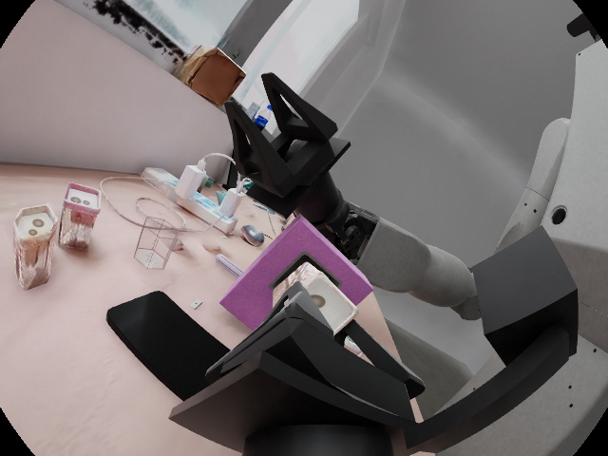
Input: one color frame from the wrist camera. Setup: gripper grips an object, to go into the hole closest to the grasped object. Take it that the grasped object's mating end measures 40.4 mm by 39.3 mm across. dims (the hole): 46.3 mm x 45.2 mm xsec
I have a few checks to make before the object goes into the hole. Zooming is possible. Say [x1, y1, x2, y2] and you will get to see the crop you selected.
[240, 200, 370, 330]
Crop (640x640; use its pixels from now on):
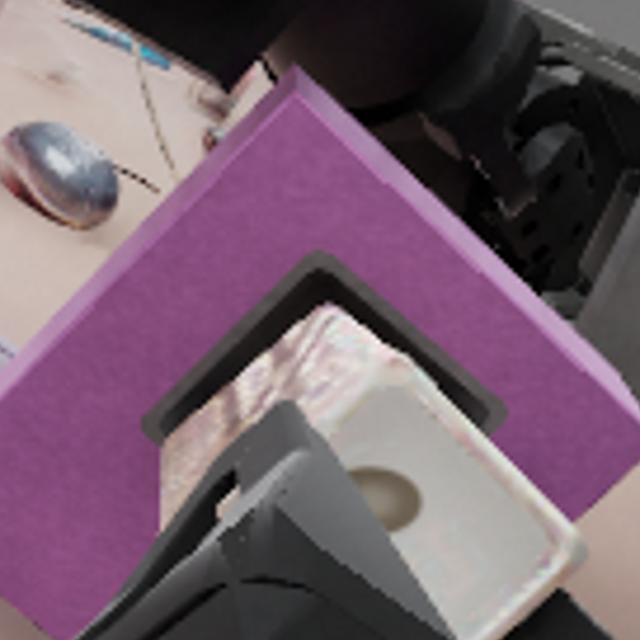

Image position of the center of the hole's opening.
(324, 421)

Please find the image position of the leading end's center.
(316, 446)

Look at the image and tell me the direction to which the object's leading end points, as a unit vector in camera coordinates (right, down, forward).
[-0.18, -0.08, 0.98]

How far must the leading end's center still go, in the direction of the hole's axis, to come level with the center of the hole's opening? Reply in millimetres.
26.3 mm

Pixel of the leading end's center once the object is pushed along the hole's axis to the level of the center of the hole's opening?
(314, 386)

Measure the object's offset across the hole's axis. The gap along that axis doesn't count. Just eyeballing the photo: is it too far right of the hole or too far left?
It's too far left.

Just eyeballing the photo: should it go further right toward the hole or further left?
It should go further right.

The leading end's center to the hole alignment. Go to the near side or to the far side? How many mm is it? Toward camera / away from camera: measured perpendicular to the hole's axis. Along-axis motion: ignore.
7.4 mm to the far side

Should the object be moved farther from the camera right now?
Yes

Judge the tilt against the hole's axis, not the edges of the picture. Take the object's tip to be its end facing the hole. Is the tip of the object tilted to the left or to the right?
The tip is tilted to the left.

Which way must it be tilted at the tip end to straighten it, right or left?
right

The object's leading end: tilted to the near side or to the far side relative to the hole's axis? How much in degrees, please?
6° to the far side

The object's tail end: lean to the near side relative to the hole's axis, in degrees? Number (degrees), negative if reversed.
6

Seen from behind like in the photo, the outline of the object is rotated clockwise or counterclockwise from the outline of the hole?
clockwise

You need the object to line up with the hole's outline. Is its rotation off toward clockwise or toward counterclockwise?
It's off toward clockwise.
